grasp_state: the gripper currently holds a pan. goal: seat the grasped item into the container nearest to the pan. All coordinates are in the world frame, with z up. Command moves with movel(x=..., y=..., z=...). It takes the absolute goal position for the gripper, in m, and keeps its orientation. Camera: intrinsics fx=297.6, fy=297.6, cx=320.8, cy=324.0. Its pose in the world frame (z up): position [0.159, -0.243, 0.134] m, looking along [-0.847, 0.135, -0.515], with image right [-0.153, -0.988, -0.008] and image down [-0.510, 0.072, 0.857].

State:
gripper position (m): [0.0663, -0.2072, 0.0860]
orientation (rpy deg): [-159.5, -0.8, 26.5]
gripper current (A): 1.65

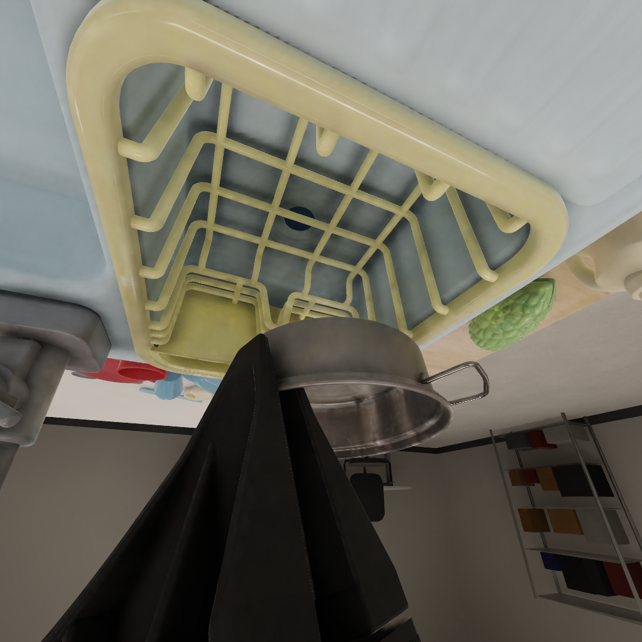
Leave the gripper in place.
movel(x=0.0663, y=-0.2072, z=0.0860)

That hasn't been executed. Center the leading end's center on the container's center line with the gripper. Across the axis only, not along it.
movel(x=0.0866, y=-0.1916, z=0.0860)
